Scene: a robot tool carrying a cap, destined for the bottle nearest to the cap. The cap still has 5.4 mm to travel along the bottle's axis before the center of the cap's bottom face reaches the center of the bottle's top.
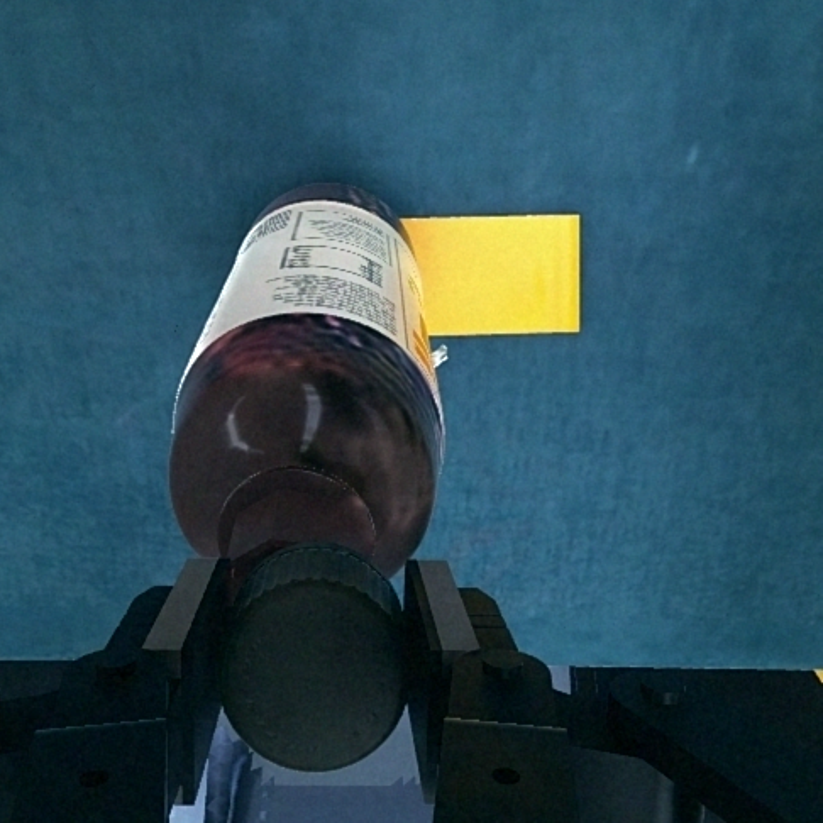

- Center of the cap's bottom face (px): (317, 630)
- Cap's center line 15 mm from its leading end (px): (315, 667)
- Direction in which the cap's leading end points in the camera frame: [-0.05, -0.11, 0.99]
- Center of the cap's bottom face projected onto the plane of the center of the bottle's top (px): (319, 610)
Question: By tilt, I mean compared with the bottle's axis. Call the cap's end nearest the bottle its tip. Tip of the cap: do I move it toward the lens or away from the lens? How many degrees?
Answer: Toward the lens, 18°
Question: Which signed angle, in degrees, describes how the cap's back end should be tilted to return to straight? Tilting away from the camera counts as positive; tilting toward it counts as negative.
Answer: +18°
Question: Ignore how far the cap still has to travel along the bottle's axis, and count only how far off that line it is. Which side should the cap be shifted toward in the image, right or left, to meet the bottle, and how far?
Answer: Left, 5.5 mm
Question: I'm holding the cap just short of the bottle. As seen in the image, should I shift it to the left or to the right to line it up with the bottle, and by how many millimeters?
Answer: To the left, 5.5 mm
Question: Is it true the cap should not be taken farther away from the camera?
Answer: Yes
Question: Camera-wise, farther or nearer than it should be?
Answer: Farther
